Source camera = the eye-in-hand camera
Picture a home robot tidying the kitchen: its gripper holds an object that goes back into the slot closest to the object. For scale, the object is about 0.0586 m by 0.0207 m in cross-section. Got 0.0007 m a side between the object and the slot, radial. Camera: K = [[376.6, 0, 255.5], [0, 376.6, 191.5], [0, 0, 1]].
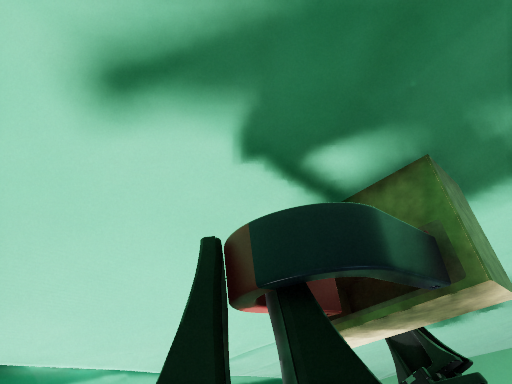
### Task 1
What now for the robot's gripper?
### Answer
Swing the object's back end 3.8° toward the top of the picture and 2.5° further from the camera, pivoting on its leading end. Turn it 5.3° anticlockwise, as seen from its back end. Move the object 3.4 mm further from the camera. Then slide it straight in.

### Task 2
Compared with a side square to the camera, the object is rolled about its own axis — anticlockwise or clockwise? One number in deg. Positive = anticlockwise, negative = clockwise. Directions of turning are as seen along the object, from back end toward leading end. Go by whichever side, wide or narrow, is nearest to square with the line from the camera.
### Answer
26.2

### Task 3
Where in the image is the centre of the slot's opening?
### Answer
[373, 278]

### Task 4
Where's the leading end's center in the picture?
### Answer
[377, 279]

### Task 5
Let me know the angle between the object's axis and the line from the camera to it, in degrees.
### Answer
26.0

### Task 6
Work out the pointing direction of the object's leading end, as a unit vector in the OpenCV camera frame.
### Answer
[0.68, 0.26, 0.69]

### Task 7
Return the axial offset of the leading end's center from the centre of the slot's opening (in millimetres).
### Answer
3.5

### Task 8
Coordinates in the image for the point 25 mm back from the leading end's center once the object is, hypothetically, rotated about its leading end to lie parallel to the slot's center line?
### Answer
[346, 268]

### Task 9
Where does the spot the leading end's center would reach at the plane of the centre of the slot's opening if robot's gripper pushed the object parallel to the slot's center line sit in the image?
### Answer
[380, 280]

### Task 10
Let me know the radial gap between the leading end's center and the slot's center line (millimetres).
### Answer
3.4
